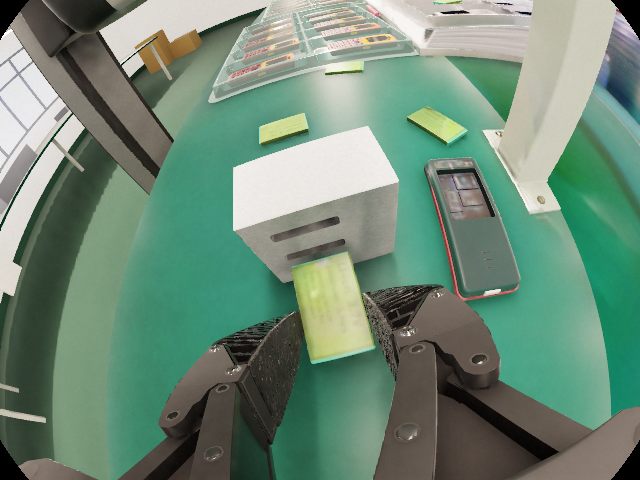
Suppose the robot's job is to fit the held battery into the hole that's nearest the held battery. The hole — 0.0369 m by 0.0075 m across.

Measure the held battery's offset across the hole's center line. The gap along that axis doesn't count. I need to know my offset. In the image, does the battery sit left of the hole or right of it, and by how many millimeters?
Right of it, 1.7 mm
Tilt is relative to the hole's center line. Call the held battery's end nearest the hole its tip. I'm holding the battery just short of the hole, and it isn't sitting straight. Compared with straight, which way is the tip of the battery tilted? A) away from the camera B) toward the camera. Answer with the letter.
B
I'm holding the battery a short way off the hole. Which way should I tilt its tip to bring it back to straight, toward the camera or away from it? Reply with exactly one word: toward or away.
away
